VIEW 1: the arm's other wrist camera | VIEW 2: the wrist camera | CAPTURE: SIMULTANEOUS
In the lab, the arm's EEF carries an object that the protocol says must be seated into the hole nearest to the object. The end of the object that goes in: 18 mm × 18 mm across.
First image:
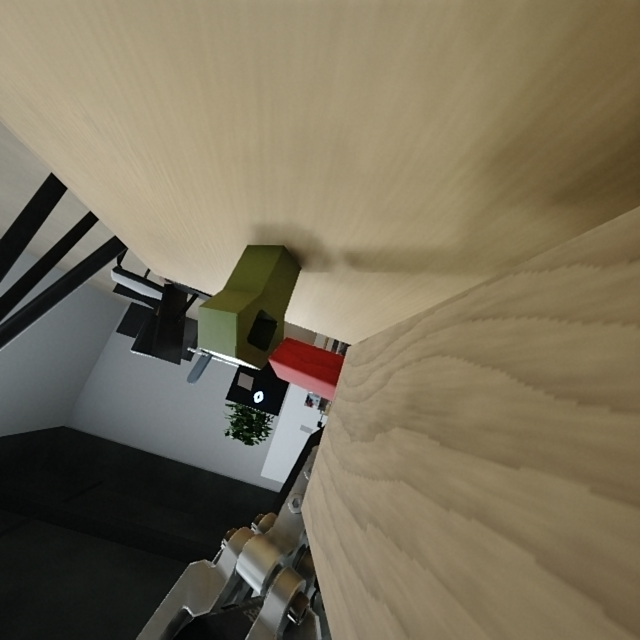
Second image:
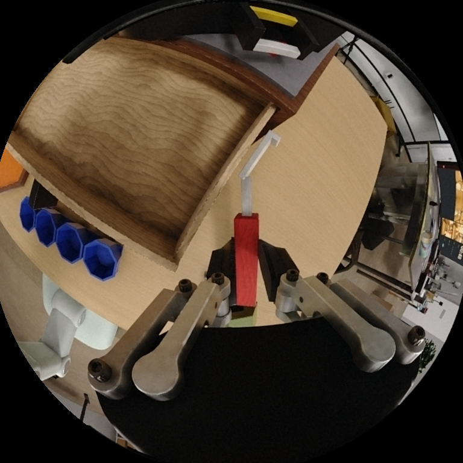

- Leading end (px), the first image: (281, 356)
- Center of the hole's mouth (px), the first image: (263, 331)
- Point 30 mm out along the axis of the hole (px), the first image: (307, 340)
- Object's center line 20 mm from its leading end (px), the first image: (309, 367)
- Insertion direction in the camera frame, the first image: [-0.87, -0.15, 0.47]
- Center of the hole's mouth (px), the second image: (235, 305)
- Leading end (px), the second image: (246, 300)
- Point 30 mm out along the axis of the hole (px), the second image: (234, 280)
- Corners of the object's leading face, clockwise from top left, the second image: (238, 293), (256, 295), (255, 307), (236, 306)
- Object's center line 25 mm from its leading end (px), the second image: (247, 279)
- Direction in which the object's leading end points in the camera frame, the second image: [0.04, 0.95, 0.32]
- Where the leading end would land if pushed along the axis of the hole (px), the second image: (246, 309)
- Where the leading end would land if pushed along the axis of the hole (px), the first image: (265, 352)

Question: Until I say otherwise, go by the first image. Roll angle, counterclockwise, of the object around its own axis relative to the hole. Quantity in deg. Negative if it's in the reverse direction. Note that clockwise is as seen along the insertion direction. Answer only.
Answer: -22

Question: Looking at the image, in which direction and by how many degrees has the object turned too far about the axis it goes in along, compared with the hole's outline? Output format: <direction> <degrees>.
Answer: clockwise 22

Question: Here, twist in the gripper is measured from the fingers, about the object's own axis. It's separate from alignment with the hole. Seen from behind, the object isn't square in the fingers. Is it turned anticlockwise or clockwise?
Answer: clockwise

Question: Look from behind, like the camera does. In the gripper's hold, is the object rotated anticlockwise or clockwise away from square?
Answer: It's rotated clockwise by 10 degrees.

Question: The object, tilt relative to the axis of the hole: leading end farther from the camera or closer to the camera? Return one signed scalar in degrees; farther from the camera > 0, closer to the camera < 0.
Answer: 2

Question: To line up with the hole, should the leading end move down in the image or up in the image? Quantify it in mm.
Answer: 11.5 mm up

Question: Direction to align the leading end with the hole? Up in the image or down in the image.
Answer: Up

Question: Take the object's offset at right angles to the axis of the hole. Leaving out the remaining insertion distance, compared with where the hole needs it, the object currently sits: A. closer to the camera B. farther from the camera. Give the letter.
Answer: B

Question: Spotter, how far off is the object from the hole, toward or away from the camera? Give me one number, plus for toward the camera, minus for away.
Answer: -6.6 mm

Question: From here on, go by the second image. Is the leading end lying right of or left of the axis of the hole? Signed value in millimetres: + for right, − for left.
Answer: 10.9

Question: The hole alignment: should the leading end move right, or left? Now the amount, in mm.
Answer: 10.9 mm left
